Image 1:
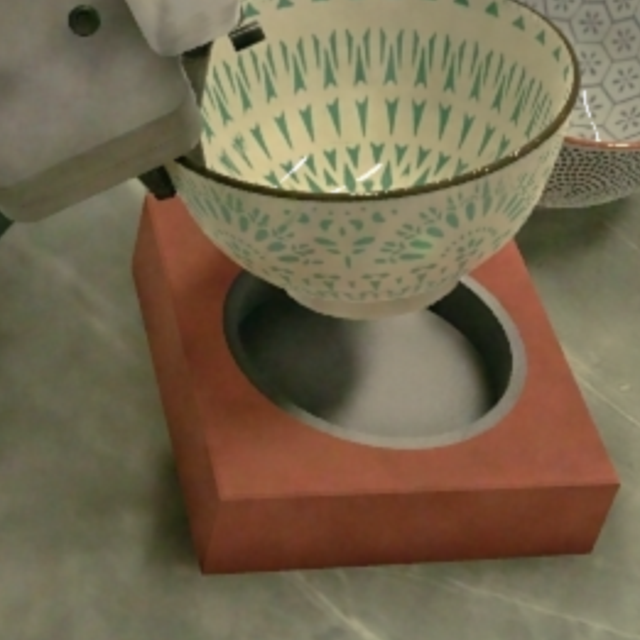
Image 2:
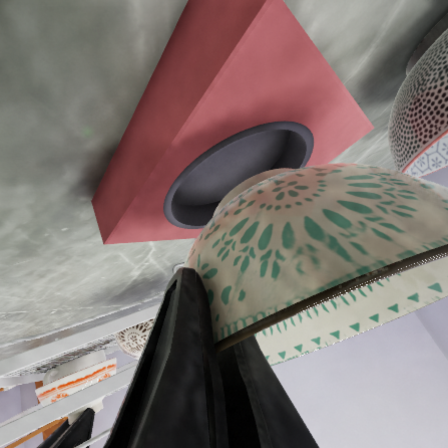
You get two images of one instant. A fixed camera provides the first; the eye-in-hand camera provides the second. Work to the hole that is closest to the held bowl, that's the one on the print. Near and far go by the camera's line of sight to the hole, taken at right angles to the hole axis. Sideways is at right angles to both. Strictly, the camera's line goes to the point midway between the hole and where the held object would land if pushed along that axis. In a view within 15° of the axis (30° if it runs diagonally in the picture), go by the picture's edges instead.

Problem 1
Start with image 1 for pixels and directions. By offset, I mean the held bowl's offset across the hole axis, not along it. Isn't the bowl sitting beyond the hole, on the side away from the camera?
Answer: Yes

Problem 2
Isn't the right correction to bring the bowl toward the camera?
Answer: Yes

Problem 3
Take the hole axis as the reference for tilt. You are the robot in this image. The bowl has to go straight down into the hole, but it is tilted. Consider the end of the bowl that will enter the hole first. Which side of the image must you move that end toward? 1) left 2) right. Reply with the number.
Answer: 1

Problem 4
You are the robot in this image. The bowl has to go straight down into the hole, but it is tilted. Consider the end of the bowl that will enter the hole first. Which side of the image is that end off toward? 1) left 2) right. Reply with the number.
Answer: 2

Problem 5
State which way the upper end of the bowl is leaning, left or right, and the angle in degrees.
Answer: Left, 16.2 degrees

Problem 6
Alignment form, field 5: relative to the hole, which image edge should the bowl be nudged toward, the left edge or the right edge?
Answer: Right edge

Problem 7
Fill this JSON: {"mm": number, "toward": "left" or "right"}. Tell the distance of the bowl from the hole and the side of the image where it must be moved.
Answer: {"mm": 7.0, "toward": "right"}

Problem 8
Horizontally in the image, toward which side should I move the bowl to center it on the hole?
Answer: The right.
